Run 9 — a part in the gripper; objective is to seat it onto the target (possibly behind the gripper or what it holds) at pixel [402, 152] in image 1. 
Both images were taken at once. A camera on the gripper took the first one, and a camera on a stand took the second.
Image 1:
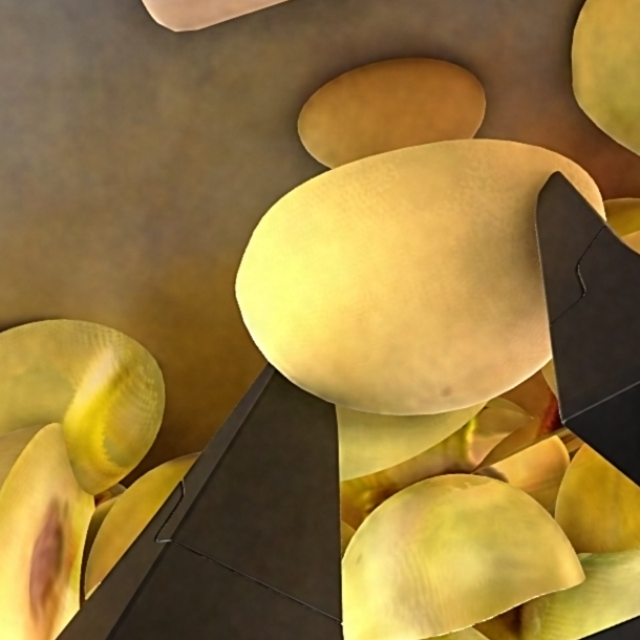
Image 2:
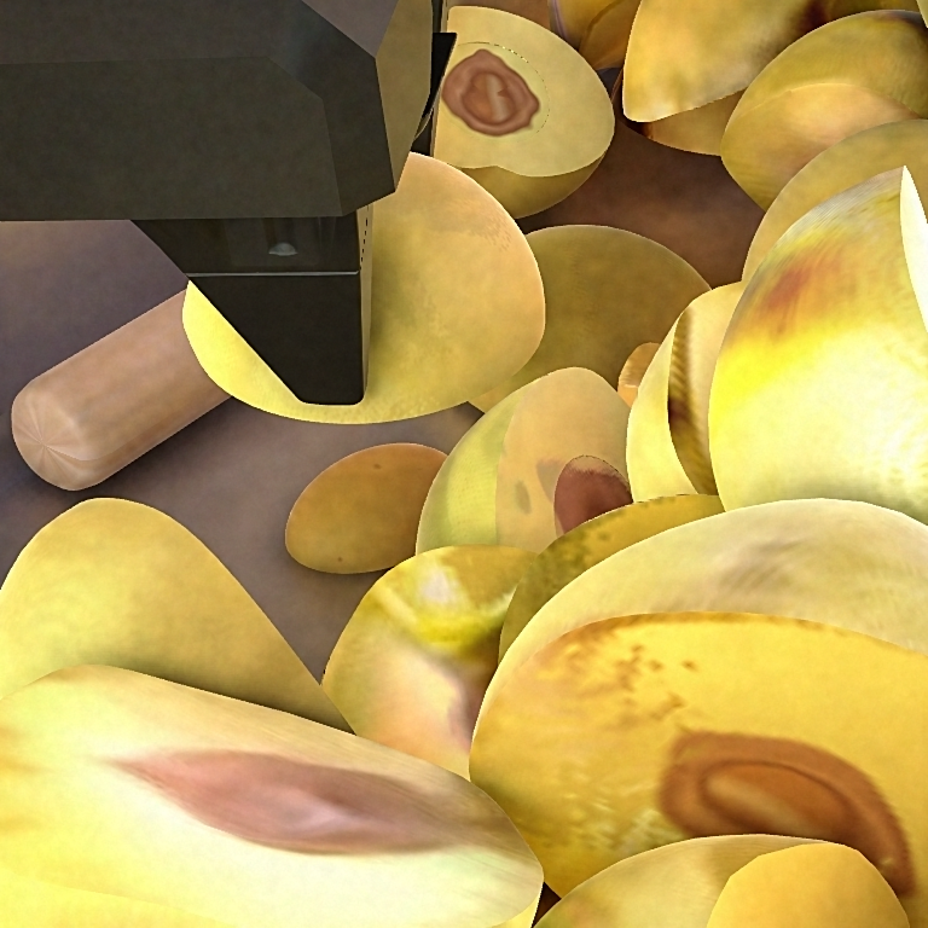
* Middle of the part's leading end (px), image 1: (421, 257)
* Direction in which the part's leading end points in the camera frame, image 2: [-0.11, 0.78, 0.61]
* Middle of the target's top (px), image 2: (381, 465)
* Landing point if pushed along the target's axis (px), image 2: (365, 466)
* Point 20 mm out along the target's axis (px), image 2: (383, 376)
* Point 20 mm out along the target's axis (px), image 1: (422, 216)
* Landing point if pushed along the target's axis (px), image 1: (390, 148)
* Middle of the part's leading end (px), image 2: (367, 319)
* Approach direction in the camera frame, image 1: [-0.21, -0.73, 0.66]

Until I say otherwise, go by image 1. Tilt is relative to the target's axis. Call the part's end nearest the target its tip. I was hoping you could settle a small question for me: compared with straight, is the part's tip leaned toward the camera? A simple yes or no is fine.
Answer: Yes

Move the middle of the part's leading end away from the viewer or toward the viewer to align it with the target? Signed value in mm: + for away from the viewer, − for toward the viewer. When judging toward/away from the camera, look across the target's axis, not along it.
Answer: 2.1
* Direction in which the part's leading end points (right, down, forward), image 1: [-0.22, -0.78, 0.58]
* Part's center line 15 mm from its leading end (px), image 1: (439, 321)
